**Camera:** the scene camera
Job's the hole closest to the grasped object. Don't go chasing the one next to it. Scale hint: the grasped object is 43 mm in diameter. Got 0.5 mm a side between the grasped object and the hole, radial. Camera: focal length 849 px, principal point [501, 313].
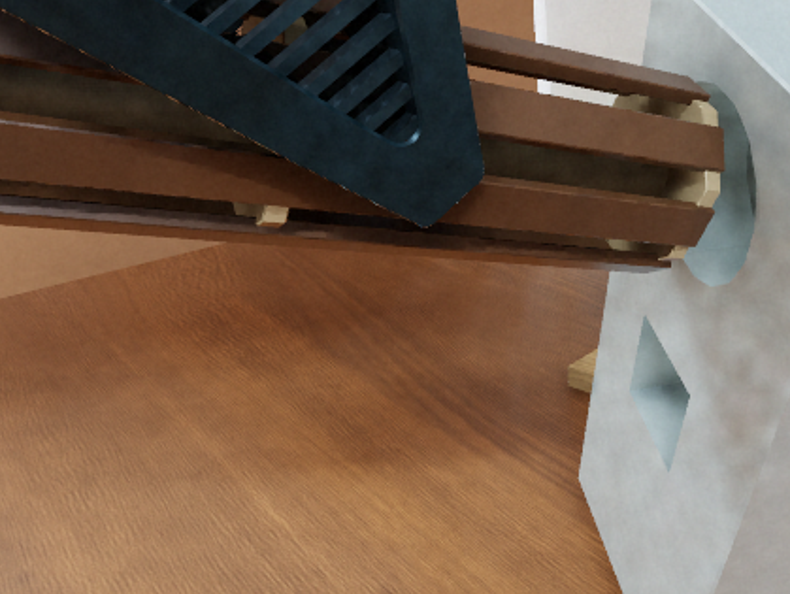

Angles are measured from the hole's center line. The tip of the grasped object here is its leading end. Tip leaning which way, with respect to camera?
Away from the camera.

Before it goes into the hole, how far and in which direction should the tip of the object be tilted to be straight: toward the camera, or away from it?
16.6° toward the camera

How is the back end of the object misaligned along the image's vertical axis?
Tilted up

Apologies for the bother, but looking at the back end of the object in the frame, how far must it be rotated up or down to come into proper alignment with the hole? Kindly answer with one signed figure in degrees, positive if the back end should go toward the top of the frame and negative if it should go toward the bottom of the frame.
-11.4°

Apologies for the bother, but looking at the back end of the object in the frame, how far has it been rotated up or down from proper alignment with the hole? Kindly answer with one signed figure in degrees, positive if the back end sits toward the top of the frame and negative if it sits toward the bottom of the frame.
+11.4°

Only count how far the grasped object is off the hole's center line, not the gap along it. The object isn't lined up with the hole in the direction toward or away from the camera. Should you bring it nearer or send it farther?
Nearer

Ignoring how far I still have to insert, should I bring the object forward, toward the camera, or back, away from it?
I should bring it forward.

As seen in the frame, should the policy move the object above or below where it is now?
Below

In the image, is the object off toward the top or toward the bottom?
Top

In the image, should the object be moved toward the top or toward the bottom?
Bottom
